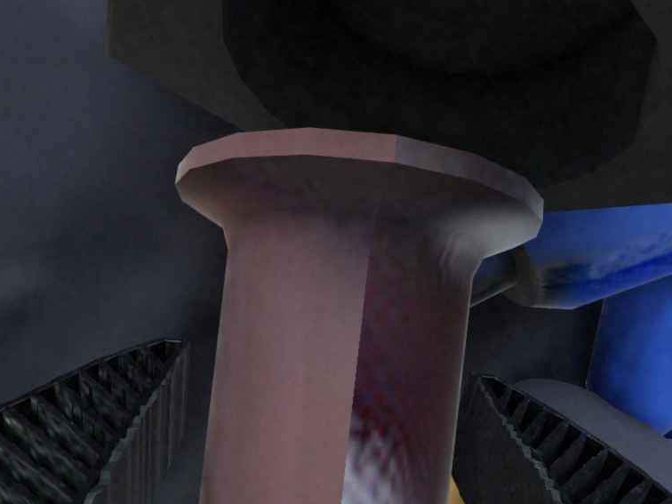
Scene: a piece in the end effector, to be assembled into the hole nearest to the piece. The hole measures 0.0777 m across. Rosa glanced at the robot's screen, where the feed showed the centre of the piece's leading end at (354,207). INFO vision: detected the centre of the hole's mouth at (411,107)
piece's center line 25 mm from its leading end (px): (342,315)
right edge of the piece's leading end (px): (522,228)
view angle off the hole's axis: 58°
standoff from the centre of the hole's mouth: 1.9 cm
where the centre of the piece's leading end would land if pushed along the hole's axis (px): (378,137)

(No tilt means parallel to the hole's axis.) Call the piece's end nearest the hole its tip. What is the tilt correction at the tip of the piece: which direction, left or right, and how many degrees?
Right, 11°

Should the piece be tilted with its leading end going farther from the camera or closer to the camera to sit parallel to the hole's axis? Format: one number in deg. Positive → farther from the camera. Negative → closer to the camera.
+1

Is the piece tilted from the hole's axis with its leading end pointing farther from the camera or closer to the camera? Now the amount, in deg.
1° closer

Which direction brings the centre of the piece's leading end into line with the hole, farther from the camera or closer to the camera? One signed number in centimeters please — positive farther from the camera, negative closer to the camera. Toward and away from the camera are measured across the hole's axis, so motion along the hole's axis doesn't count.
-1.6

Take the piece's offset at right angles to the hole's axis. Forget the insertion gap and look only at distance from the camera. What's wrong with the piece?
Too far from the camera.
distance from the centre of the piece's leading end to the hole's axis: 1.7 cm
